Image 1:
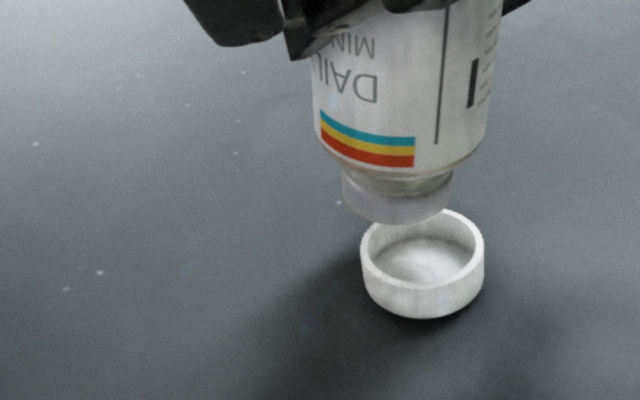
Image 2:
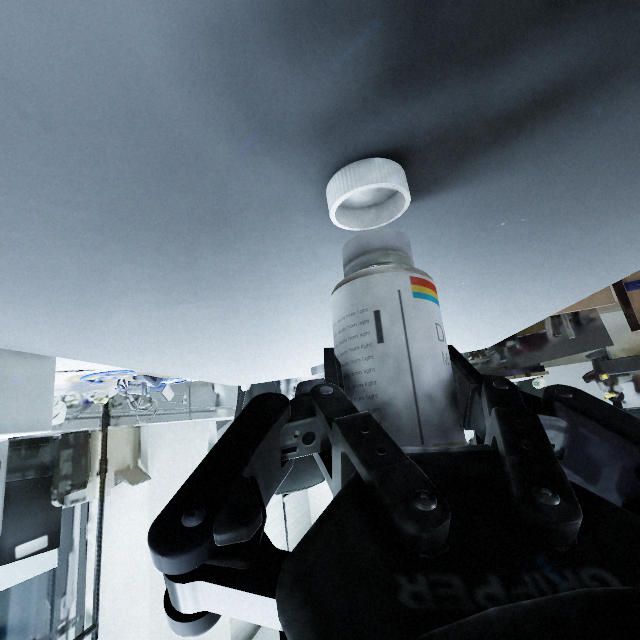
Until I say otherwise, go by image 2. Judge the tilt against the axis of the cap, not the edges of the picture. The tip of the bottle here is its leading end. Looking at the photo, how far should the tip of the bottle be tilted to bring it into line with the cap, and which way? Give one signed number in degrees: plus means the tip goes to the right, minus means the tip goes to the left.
-3°

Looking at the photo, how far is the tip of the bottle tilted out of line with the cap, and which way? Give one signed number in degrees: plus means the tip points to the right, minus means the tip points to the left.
3°

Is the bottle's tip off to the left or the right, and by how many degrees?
The right, 3°

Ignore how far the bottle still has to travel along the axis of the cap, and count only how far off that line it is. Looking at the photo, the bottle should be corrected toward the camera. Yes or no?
Yes

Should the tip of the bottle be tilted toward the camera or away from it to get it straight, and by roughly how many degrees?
Toward the camera, 6°

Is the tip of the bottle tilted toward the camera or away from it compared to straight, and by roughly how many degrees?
Away from the camera, 6°

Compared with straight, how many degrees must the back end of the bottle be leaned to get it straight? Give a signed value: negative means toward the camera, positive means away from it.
+6°
